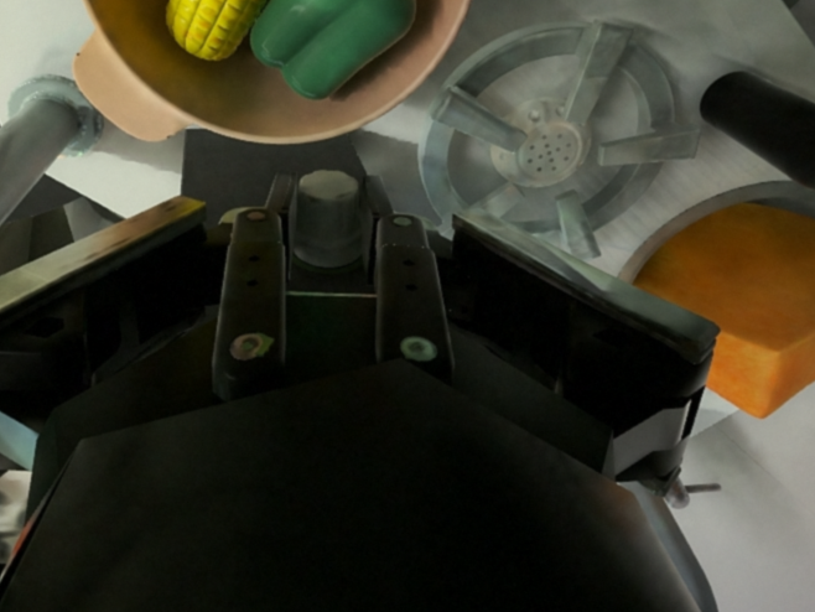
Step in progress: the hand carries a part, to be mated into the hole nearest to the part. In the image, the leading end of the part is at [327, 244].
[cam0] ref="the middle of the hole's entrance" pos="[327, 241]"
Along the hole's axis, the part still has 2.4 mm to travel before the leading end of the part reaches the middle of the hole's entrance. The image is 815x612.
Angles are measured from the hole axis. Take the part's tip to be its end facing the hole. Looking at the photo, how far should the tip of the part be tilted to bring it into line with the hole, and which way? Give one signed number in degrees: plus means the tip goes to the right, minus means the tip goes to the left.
-3°
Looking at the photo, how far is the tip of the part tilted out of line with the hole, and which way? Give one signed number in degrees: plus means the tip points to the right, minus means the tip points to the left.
3°
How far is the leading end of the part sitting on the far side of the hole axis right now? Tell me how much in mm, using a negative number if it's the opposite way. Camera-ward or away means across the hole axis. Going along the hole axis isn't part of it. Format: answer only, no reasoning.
-5
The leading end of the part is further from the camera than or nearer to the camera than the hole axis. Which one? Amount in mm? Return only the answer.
nearer, 5 mm
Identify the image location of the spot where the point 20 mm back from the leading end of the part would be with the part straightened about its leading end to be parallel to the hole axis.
[331, 195]
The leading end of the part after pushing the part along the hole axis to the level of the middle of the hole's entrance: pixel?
[327, 250]
